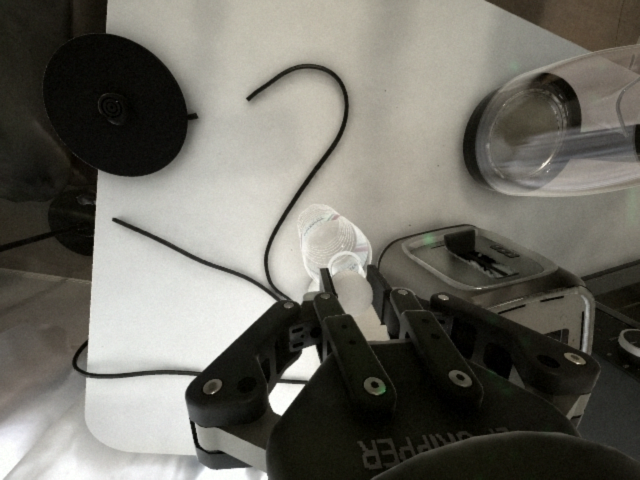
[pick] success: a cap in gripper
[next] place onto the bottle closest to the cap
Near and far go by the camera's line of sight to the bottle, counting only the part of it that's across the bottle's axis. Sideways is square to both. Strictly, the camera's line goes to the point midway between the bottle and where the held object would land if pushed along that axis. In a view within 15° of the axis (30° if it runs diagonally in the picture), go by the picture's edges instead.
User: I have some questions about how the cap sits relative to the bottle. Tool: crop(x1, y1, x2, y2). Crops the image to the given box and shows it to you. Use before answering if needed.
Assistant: crop(290, 230, 390, 330)
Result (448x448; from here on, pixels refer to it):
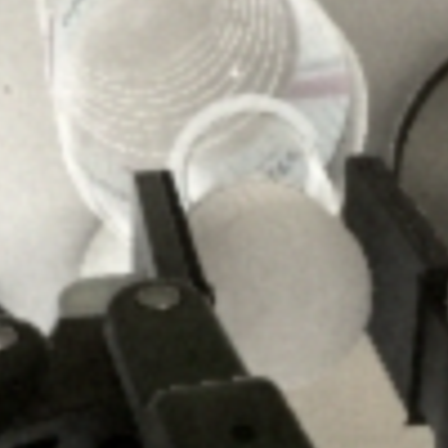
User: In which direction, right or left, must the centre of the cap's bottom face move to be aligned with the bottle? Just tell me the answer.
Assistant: right
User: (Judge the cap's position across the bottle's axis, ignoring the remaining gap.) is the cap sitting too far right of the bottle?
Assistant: no
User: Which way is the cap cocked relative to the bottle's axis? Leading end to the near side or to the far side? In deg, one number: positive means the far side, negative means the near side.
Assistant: 11
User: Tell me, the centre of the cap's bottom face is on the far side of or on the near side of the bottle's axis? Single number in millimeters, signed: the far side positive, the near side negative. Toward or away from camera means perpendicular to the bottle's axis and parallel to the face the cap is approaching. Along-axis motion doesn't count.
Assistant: 0.5
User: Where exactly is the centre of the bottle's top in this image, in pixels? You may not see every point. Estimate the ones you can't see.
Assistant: (269, 210)
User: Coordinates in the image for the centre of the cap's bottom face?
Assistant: (254, 264)
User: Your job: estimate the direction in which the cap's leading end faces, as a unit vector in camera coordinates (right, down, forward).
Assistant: [-0.10, -0.07, 0.99]
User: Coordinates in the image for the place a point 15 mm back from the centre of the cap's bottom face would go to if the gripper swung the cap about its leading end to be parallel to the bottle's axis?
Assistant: (278, 312)
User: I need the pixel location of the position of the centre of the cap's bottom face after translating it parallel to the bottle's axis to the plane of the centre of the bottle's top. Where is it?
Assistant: (237, 231)
